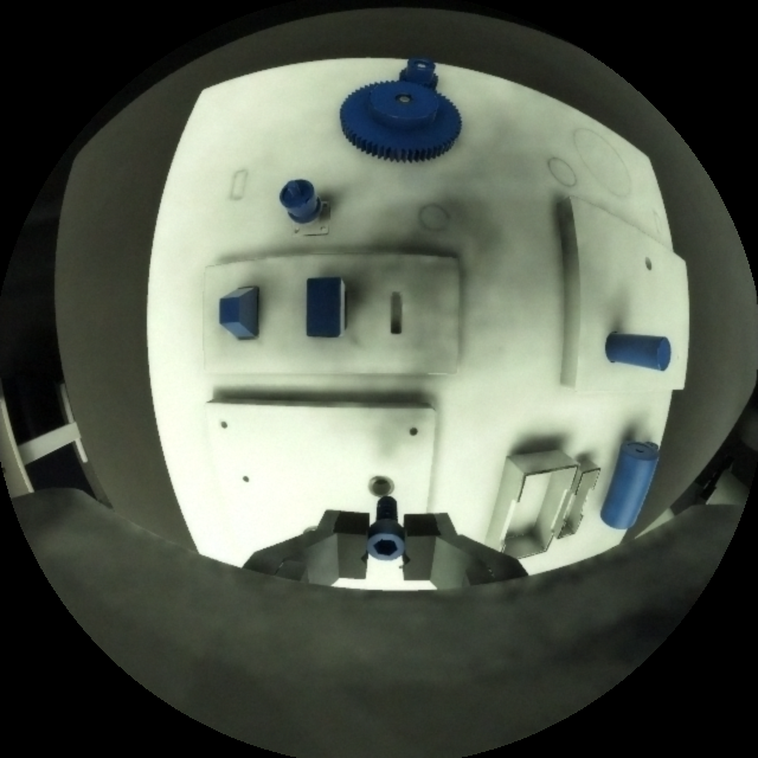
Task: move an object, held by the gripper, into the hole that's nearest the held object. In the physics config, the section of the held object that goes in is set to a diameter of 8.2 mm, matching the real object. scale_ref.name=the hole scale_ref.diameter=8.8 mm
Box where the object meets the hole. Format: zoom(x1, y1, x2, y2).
zoom(320, 420, 460, 560)
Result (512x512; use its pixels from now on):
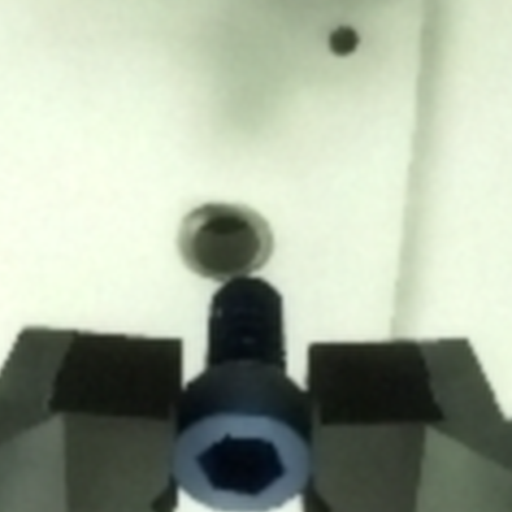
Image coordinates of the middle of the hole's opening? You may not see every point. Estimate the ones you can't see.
(225, 245)
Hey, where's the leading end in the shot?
(246, 305)
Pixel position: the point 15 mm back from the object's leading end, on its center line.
(243, 381)
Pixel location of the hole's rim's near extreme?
(223, 216)
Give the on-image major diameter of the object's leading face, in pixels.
74 px
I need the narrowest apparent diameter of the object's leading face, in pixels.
60 px
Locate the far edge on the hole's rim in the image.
(228, 272)
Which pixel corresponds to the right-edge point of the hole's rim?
(260, 242)
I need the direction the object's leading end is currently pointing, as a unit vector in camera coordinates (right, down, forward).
[0.05, -0.08, 1.00]
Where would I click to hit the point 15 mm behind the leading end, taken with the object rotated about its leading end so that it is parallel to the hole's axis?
(254, 392)
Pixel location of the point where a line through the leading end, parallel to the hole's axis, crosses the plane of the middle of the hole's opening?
(238, 217)
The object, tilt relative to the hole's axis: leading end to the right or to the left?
Right
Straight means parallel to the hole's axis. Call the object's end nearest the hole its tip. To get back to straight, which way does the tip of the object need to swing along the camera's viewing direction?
Toward the camera
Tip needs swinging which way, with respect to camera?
Toward the camera.
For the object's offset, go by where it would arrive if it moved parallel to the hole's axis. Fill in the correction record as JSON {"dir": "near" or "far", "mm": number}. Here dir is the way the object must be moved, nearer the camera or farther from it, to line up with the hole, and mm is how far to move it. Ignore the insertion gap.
{"dir": "far", "mm": 4}
